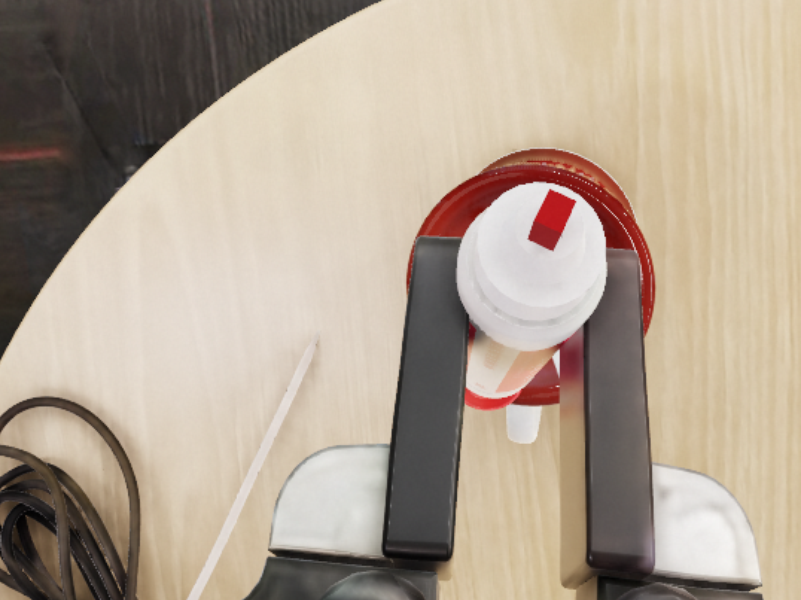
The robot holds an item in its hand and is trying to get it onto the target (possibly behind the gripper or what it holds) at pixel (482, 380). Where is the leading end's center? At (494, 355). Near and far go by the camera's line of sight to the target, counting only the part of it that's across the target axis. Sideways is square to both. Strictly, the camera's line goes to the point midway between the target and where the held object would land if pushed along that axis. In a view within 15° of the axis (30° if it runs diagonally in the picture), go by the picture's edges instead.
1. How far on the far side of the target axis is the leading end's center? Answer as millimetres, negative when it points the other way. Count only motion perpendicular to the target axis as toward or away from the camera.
-8.5
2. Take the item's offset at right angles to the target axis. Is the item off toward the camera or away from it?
toward
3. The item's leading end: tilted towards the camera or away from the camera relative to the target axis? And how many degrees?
Away, 26°
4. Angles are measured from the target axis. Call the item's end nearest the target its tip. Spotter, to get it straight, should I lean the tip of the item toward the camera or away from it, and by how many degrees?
Toward the camera, 26°
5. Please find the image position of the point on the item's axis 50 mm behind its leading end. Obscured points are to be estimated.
(509, 319)
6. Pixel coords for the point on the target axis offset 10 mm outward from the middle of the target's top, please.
(476, 396)
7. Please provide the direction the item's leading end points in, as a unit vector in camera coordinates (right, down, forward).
[-0.04, 0.29, 0.96]
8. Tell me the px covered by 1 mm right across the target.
4.5
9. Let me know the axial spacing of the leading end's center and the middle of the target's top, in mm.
6.2 mm
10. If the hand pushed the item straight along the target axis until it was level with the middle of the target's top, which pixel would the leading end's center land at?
(497, 346)
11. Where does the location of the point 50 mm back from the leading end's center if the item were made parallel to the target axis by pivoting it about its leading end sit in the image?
(457, 454)
